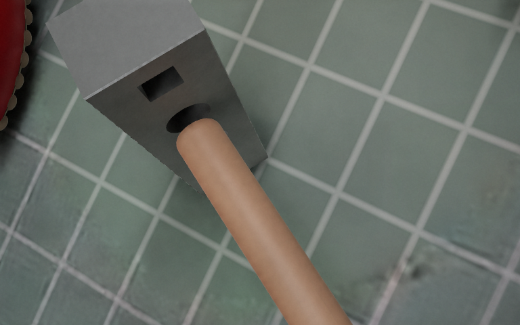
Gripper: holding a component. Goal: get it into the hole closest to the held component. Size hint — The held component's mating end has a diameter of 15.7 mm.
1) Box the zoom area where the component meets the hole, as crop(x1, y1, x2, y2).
crop(110, 50, 340, 280)
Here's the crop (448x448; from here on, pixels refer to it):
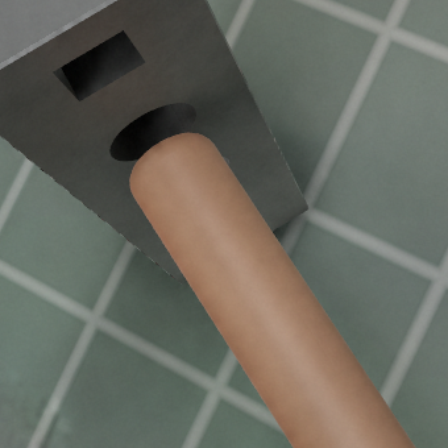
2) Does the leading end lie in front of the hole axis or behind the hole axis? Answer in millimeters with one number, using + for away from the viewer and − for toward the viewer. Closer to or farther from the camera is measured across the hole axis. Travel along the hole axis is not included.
-4.1
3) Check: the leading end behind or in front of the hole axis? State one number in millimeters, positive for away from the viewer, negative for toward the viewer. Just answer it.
-4.1
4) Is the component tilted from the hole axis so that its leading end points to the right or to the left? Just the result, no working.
Left
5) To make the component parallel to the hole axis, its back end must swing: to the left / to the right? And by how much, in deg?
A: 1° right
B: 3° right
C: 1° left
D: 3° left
D
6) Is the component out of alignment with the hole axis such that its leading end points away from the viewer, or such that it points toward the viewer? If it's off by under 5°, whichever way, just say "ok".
ok
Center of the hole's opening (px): (153, 132)
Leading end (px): (162, 153)
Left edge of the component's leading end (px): (126, 176)
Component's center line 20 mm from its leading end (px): (226, 250)
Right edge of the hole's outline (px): (195, 109)
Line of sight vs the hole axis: 66°
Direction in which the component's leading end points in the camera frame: [-0.54, -0.80, 0.27]
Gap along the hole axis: 5.9 mm
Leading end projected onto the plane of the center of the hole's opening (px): (146, 124)
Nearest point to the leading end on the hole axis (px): (169, 160)
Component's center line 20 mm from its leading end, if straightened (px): (219, 253)
